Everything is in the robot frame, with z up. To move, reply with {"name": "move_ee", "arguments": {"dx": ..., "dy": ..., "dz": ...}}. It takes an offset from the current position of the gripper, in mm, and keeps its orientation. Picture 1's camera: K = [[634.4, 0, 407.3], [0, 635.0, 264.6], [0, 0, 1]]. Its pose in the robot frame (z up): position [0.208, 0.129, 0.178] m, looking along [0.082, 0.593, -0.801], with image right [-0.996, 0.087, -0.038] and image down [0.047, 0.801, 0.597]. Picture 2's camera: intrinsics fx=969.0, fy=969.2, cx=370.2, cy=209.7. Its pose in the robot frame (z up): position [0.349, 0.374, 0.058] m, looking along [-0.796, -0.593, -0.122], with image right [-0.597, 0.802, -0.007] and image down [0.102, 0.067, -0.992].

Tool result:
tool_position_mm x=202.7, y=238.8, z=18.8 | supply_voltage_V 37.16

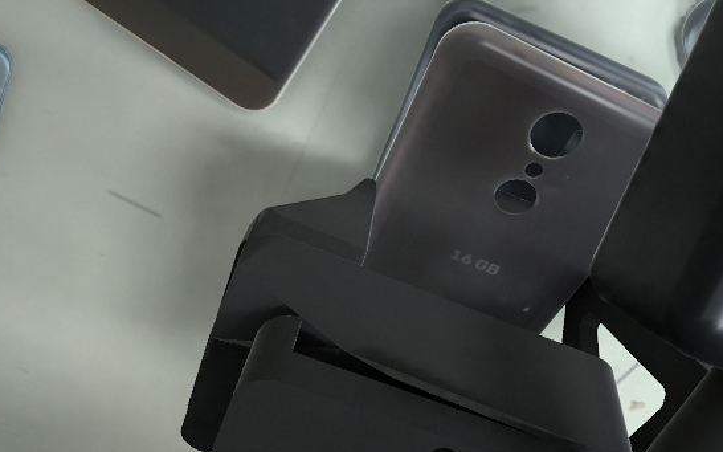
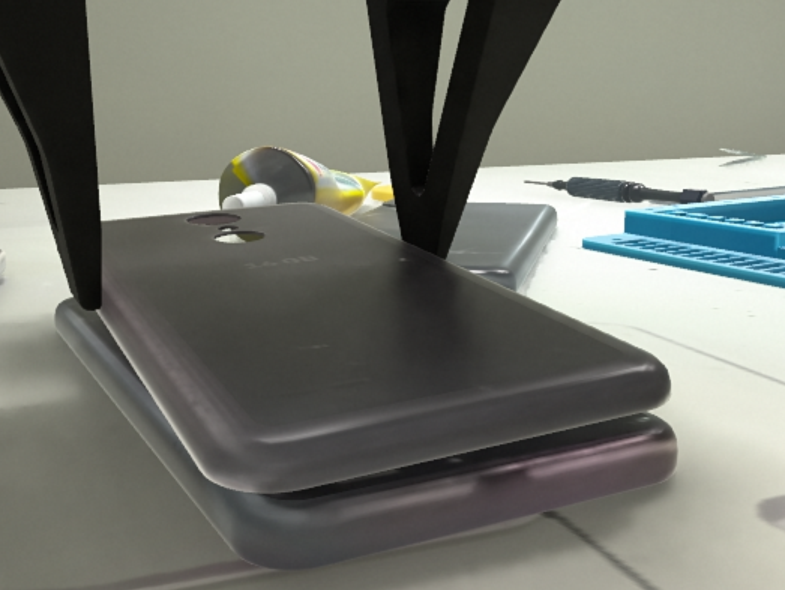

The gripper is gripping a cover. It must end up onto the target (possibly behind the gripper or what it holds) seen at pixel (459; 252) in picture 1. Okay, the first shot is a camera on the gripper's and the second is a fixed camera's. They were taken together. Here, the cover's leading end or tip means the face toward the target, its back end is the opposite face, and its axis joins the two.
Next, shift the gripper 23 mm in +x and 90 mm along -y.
{"name": "move_ee", "arguments": {"dx": 23.0, "dy": -90.0, "dz": 0.0}}
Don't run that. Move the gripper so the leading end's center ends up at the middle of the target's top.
{"name": "move_ee", "arguments": {"dx": -0.8, "dy": -0.4, "dz": -9.2}}
